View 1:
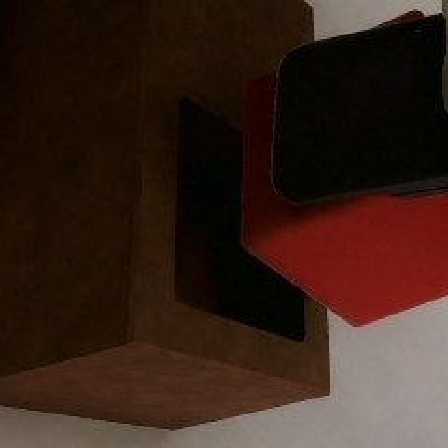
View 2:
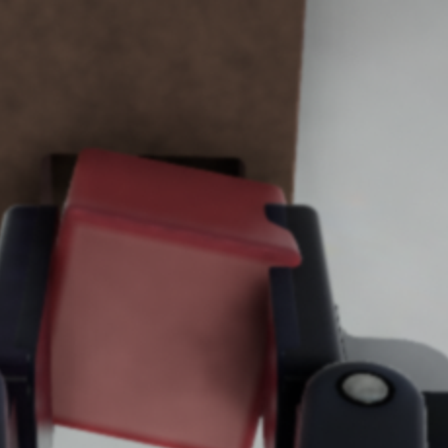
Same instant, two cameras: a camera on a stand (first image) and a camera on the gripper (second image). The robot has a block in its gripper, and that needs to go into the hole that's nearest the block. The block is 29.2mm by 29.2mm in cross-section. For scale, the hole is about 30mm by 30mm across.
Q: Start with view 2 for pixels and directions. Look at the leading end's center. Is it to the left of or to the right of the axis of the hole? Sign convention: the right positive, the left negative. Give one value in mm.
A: 3.1

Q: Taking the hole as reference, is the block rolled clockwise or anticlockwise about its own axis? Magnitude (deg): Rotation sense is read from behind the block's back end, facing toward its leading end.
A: clockwise, 11°

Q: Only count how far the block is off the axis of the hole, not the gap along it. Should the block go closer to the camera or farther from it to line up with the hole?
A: Farther

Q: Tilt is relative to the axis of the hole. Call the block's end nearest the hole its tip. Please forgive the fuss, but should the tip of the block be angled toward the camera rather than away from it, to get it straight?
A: Yes

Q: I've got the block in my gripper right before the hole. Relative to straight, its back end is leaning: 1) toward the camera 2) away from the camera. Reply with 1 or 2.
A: 1
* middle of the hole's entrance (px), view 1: (245, 224)
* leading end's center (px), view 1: (298, 208)
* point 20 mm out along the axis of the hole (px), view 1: (367, 189)
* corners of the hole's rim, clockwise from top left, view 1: (179, 93), (299, 168), (305, 344), (173, 300)
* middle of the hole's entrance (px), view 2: (140, 248)
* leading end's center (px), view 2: (161, 258)
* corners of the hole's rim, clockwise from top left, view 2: (39, 153), (245, 157), (237, 339), (43, 332)
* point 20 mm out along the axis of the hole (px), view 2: (135, 312)
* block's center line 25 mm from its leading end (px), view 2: (159, 327)
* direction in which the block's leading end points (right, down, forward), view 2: [0.07, -0.28, 0.96]
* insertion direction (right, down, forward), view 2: [0.08, -0.38, 0.92]
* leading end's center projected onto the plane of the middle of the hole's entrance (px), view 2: (162, 238)
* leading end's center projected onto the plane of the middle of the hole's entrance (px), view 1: (258, 220)

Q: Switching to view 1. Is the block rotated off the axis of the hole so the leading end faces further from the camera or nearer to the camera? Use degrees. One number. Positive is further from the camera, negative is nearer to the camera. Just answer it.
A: -3

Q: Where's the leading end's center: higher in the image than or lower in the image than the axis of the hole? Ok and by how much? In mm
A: higher, 0.2 mm
